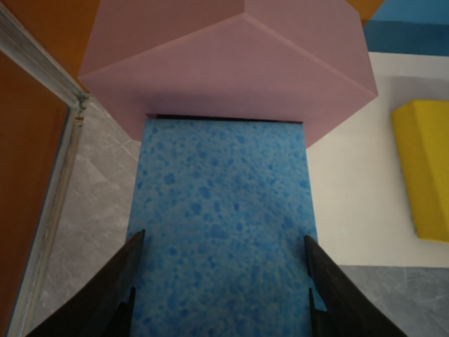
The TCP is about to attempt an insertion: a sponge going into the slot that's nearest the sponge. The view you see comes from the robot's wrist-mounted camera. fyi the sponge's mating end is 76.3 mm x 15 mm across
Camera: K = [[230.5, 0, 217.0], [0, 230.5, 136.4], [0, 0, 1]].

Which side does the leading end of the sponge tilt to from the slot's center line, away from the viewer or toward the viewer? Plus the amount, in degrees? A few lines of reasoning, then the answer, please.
If it were straight, the sponge would be seen about 67° from end-on
It's seen about 63° from end-on
Its back end leans 67 - 63 = 4° toward the viewer, so its leading end points away from the viewer
Final answer: 4° away
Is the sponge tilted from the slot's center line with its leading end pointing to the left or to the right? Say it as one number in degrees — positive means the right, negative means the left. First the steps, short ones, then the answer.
Leading end at [222, 126]
50 mm back along its center line: [219, 232]
If it were straight, that would be at [219, 232]
The difference has a component of 0.7 px to the right
At about 2.35 px/mm, that's 0.7 / 2.35 = 0.3 mm
Its back end leans asin(0.3 / 50) = 0° that way
Final answer: 0
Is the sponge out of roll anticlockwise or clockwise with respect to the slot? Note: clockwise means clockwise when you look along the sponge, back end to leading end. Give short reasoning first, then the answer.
Across its leading end, its midline runs from [149, 124] to [296, 127]
Matched to the slot, that would run from [148, 122] to [295, 129]
So it's rolled about 4° anticlockwise
Final answer: anticlockwise
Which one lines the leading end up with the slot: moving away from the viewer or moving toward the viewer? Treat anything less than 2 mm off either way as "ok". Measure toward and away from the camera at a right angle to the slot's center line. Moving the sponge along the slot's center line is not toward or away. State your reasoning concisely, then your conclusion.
Leading end at [222, 126], slot at [224, 123]
Gap along the axis ≈ 1.3 mm
Pushed straight in, it lands at [222, 123]
Its miss has a component of 0.0 px away from the viewer
Scale that way ≈ 0.8 px/mm
Offset = 0.0 / 0.8 = 0.0 mm
Final answer: ok
